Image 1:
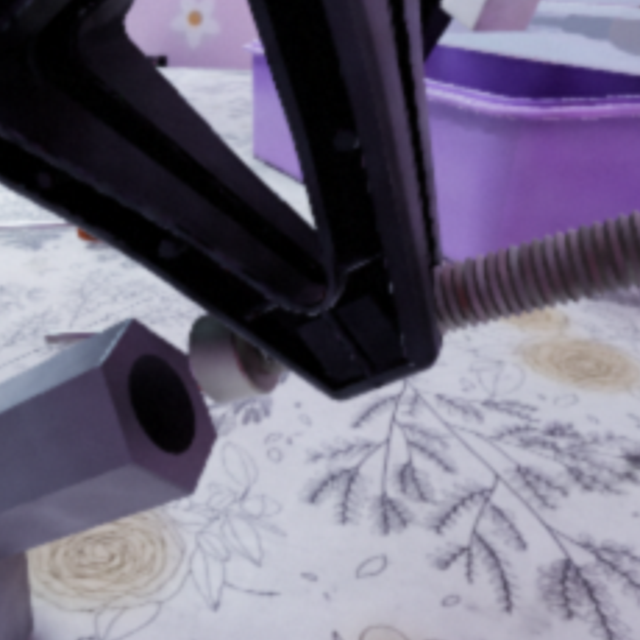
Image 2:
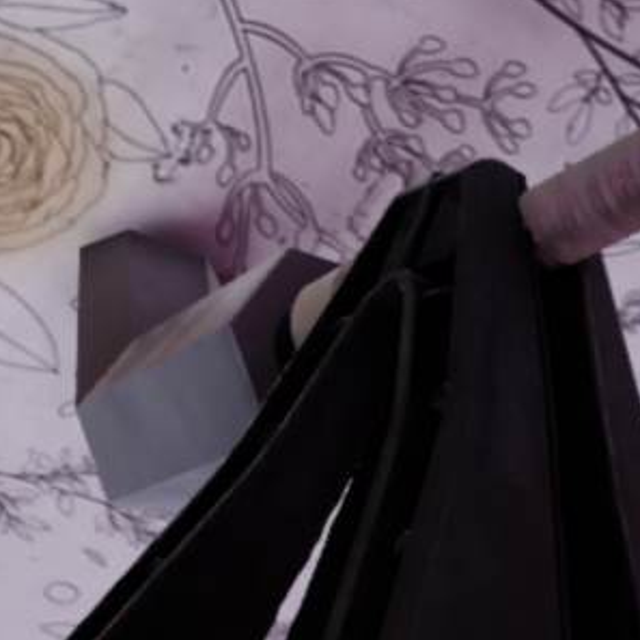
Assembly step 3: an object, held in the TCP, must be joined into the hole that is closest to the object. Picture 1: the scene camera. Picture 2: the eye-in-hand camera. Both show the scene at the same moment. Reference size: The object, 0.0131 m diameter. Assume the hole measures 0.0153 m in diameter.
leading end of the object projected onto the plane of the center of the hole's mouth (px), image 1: (167, 379)

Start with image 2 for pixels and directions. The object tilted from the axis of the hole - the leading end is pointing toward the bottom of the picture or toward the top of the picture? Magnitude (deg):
down, 1 degree
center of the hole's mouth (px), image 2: (331, 354)
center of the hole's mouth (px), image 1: (163, 403)
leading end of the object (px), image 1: (211, 360)
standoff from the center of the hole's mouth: 8.2 mm
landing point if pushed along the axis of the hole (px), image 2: (297, 356)
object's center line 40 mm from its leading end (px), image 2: (606, 197)

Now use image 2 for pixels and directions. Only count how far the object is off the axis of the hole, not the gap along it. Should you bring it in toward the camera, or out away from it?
Out away from it

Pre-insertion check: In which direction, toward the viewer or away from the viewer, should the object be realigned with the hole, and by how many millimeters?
Away from the viewer, 4.4 mm
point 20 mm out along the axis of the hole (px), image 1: (280, 354)
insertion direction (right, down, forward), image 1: [-0.77, 0.36, 0.53]
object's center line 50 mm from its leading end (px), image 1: (593, 260)
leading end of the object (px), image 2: (334, 338)

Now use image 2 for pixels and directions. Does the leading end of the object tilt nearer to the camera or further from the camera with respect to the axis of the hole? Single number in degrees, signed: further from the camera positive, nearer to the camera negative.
-8

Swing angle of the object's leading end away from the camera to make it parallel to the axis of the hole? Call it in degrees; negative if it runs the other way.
8
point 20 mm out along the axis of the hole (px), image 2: (430, 308)

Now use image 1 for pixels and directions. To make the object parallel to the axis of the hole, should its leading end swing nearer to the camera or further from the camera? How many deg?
nearer, 3 degrees

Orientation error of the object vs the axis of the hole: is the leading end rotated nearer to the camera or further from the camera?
further
